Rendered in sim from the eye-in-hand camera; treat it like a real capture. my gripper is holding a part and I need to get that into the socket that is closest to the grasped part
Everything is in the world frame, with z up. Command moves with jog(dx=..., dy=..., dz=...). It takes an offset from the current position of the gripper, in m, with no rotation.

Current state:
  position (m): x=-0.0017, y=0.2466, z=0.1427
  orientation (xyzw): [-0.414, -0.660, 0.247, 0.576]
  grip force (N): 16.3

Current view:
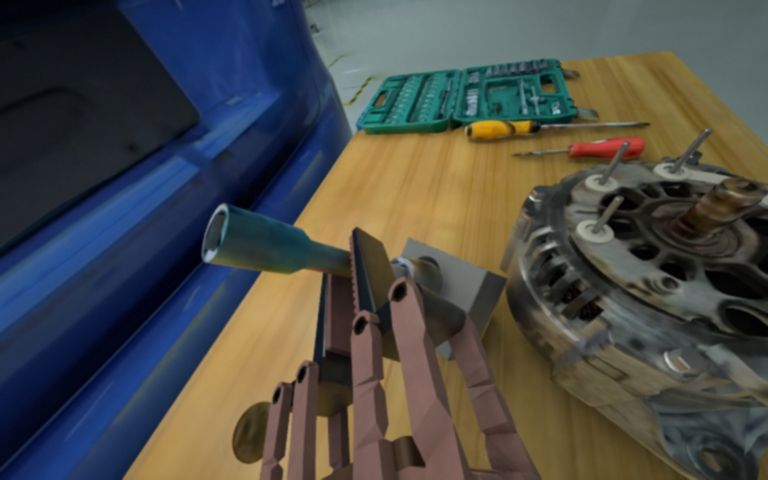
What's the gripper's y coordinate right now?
0.2466 m
